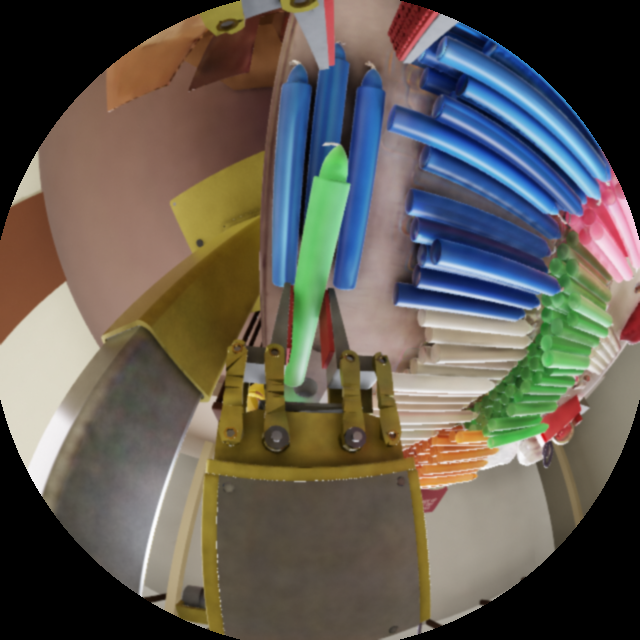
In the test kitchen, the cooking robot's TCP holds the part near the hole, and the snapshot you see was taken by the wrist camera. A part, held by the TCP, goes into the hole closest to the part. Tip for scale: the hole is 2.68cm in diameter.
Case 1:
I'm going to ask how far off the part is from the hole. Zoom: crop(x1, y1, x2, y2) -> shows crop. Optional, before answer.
crop(240, 310, 360, 430)
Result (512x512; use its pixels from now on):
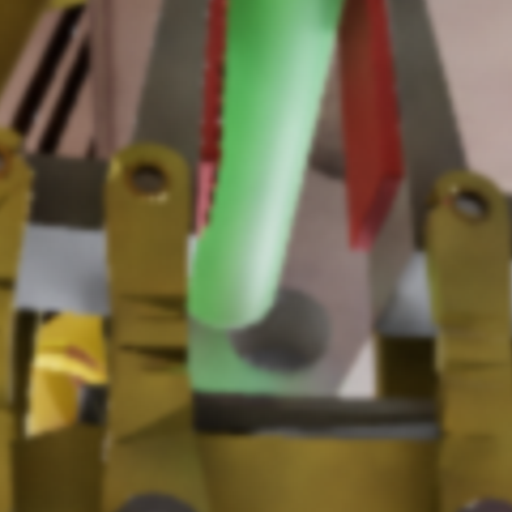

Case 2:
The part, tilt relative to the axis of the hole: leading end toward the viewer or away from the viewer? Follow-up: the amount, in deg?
Toward, 1°

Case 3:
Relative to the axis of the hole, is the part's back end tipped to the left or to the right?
Right

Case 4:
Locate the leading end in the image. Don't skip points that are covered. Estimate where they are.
(225, 292)

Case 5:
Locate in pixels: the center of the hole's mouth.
(279, 328)

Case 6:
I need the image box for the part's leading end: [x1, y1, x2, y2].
[177, 255, 273, 330]

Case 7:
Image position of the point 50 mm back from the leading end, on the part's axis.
(253, 137)

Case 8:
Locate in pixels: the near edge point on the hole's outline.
(278, 373)

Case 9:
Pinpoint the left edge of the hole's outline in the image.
(225, 325)

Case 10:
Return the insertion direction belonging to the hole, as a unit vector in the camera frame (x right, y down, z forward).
[-0.10, 0.79, 0.60]

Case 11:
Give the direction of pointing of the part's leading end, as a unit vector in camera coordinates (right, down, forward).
[-0.19, 0.80, 0.57]

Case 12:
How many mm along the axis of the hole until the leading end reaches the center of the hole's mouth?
16 mm

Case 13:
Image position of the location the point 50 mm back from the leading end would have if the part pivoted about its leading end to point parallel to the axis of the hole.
(229, 139)

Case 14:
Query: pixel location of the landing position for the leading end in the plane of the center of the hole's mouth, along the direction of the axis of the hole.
(224, 330)
